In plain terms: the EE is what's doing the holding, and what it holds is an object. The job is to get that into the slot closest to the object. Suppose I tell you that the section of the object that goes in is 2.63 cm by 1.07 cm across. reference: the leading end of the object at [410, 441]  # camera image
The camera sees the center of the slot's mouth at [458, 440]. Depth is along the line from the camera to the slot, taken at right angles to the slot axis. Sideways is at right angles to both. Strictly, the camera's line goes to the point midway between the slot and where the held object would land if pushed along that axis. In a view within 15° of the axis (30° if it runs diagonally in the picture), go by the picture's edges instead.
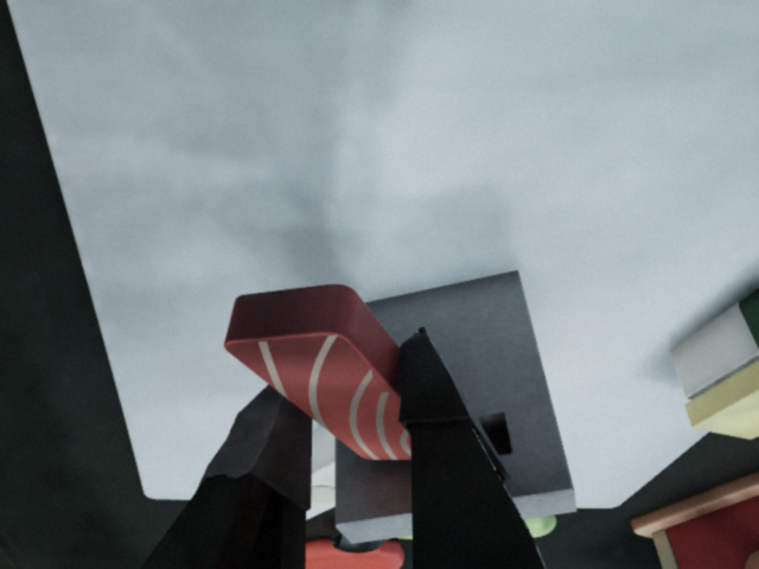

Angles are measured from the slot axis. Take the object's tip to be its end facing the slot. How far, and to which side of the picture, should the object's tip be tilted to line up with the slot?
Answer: 7° to the left

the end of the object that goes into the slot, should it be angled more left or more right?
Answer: left

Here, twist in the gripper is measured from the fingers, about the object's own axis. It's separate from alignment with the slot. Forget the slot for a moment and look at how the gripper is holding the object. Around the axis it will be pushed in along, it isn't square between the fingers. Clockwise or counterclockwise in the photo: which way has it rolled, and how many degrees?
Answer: clockwise, 10 degrees

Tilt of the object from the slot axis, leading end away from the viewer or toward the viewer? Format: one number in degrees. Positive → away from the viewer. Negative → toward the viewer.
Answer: 4

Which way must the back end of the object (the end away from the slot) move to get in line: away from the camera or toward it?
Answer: Away from the camera

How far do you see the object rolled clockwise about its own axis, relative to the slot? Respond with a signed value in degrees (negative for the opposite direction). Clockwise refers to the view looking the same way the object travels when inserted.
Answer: 11

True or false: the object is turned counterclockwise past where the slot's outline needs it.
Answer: False

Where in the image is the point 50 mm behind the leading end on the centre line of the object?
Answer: [336, 367]

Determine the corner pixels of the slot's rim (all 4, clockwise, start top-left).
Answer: [407, 428], [504, 411], [512, 453], [411, 469]

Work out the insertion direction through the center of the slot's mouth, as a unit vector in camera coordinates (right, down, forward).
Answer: [0.27, 0.61, 0.74]

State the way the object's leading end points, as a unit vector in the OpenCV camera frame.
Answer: [0.36, 0.51, 0.78]

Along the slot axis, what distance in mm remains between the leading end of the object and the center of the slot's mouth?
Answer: 5 mm

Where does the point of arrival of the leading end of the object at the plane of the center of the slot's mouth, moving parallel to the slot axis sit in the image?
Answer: [414, 448]

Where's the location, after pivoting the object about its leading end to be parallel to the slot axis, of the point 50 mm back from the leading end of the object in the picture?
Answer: [357, 343]
